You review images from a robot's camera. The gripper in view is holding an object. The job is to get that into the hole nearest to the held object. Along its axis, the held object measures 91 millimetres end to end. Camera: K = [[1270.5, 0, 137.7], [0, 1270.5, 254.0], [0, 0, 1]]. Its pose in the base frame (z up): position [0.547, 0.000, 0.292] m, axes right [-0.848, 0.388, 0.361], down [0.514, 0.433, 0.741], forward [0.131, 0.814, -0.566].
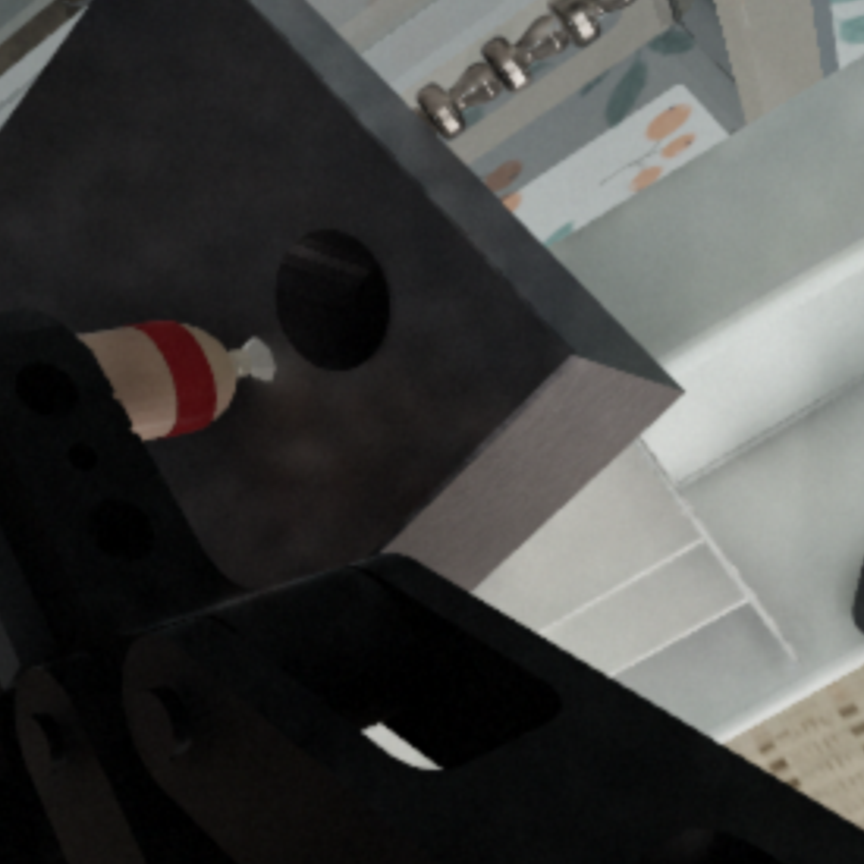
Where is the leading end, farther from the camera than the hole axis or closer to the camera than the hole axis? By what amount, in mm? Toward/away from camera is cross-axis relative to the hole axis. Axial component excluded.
farther, 7 mm
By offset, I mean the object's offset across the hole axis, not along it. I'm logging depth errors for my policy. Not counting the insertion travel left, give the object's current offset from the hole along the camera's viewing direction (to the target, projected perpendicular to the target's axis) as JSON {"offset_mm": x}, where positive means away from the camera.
{"offset_mm": 7}
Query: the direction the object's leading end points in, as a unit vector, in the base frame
[-0.67, 0.74, -0.09]
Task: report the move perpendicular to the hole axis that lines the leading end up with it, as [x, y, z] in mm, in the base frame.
[-11.3, -4.7, -0.3]
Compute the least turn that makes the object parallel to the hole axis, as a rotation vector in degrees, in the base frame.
[5, 2, -20]
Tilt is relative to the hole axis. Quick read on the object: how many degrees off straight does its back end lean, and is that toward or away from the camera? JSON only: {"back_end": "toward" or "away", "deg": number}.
{"back_end": "away", "deg": 9}
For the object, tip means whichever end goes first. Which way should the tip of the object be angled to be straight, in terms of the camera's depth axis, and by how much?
Away from the camera, 9°
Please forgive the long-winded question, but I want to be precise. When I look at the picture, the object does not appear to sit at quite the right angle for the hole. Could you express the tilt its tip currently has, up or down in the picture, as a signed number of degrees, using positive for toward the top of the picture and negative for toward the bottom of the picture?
+19°
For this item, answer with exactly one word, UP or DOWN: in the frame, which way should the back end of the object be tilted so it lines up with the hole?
UP
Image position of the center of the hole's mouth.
(330, 298)
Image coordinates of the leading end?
(260, 358)
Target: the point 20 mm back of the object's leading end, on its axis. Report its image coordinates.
(133, 382)
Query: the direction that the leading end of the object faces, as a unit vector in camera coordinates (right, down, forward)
[0.82, -0.09, 0.56]
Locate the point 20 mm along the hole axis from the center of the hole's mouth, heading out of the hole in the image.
(229, 267)
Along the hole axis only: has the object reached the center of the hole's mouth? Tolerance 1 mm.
yes
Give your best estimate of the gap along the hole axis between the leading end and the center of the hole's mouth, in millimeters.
1 mm
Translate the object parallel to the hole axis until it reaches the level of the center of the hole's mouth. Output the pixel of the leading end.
(265, 359)
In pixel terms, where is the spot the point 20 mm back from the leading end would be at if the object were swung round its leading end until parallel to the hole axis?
(156, 334)
